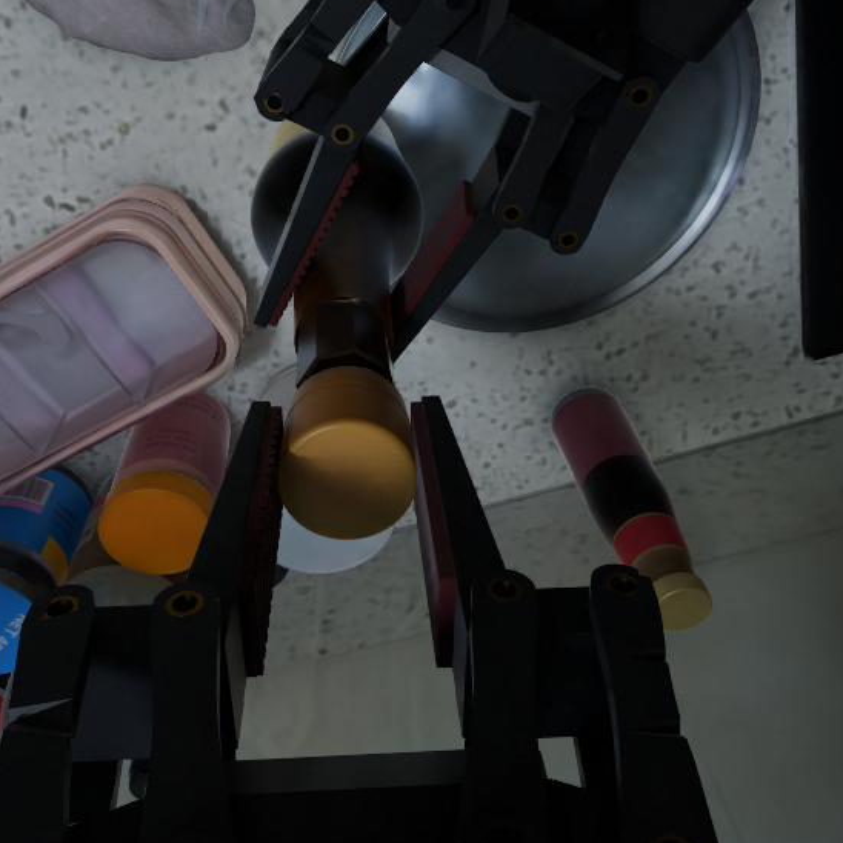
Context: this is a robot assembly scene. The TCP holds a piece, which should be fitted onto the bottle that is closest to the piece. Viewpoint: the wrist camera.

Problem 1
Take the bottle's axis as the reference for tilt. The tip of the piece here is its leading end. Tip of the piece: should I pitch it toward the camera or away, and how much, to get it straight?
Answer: Toward, 6°
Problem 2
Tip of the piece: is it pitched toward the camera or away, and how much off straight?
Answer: Away, 6°
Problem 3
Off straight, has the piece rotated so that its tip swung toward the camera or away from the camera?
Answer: Away from the camera
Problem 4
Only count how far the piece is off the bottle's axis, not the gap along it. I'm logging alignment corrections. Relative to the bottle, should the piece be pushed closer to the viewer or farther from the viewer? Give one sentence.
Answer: It should be pushed closer to the viewer.
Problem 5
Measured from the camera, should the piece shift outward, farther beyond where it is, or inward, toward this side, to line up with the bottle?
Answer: Inward
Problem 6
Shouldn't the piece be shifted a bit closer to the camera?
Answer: Yes
